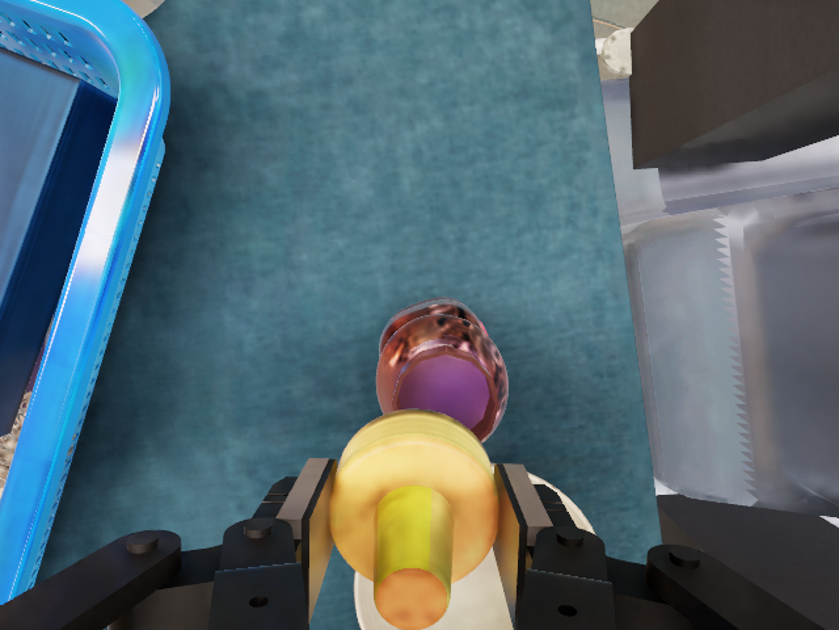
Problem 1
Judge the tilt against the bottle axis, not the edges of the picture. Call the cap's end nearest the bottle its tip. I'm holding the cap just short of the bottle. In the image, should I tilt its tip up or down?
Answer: Down
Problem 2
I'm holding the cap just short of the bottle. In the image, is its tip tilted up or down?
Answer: Up
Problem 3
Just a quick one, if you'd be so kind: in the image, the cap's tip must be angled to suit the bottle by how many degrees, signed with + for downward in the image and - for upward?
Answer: +8°
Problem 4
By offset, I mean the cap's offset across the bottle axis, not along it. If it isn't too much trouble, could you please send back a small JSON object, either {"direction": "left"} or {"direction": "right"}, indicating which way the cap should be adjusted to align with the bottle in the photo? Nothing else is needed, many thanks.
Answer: {"direction": "right"}
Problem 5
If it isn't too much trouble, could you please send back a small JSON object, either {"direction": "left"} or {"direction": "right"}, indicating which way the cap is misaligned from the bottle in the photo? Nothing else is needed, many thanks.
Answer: {"direction": "left"}
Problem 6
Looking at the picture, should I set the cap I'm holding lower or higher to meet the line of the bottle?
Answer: higher
